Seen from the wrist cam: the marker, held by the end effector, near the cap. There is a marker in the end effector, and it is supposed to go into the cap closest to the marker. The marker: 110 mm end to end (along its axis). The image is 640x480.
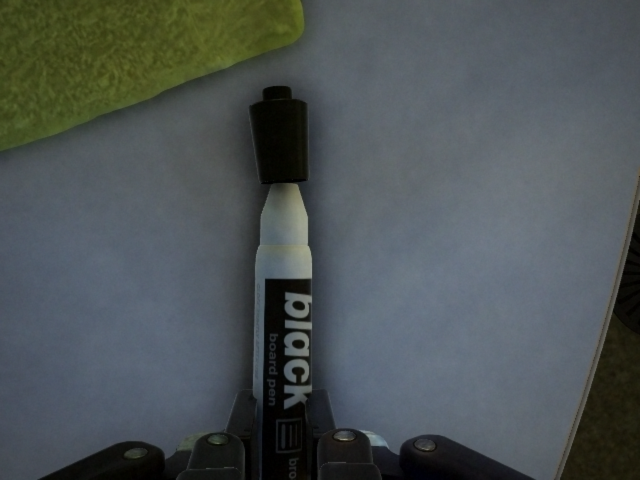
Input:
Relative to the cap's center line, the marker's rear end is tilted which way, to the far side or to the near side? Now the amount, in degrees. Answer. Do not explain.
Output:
4 deg to the near side
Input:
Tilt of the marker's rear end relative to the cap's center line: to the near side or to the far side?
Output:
Near side
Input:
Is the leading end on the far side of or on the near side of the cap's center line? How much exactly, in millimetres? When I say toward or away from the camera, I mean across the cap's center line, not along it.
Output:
Hard to tell from this view: somewhere between 5.0 mm to the near side and 11.0 mm to the far side. I'd look again from closer, or from another side.
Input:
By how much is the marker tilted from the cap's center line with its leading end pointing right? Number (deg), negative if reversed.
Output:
5
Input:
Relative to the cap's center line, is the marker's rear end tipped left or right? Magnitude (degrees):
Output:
5 deg left
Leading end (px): (284, 184)
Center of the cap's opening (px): (284, 180)
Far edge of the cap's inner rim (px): (284, 182)
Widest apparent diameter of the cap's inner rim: 48 px
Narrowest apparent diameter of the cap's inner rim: 4 px
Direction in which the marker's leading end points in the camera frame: [0.01, -1.00, 0.04]
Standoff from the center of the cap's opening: 1.1 mm
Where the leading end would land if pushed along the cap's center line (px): (284, 181)
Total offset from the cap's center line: 1.7 mm
